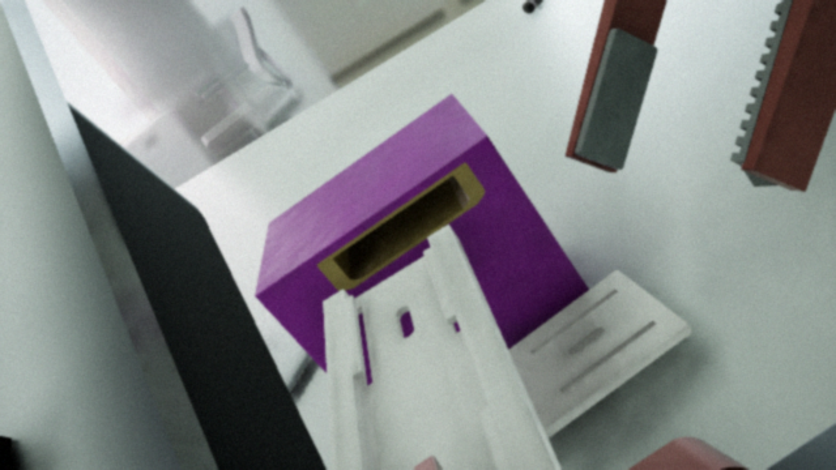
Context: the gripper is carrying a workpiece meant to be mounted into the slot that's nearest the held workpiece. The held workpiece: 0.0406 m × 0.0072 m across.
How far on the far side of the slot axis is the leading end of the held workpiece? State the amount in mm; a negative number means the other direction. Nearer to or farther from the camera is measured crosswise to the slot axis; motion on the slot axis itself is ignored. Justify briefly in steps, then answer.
Leading end at (391, 271), slot at (402, 230)
Gap along the axis ≈ 22.0 mm
Pushed straight in, it lands at (384, 239)
Its miss has a component of 4.7 px farther from the camera
Scale that way ≈ 3.05 px/mm
Offset = 4.7 / 3.05 = 1.5 mm
So: +1.5
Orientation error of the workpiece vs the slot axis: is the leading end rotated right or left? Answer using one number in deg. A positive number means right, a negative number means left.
-1
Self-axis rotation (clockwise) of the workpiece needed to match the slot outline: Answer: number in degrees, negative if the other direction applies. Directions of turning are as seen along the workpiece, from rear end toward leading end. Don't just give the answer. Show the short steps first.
Across its leading end, its midline runs from (329, 309) to (454, 232)
Matched to the slot, that would run from (331, 311) to (452, 230)
So it's rolled about 3° clockwise
So: -3
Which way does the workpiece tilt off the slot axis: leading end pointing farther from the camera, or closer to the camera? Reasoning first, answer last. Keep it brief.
If it were straight, the workpiece would be seen about 26° from end-on
It's seen about 30° from end-on
Its rear end leans 30 - 26 = 4° farther from the camera, so its leading end points closer to the camera
So: closer
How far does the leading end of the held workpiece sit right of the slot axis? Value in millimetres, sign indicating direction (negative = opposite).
-5.8
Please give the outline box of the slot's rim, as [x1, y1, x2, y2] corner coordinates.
[333, 177, 468, 278]
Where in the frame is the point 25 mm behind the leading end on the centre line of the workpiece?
(402, 321)
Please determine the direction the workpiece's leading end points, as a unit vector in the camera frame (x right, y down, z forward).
[-0.15, -0.44, 0.89]
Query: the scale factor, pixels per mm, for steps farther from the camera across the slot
3.1
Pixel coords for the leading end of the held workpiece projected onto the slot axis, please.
(410, 261)
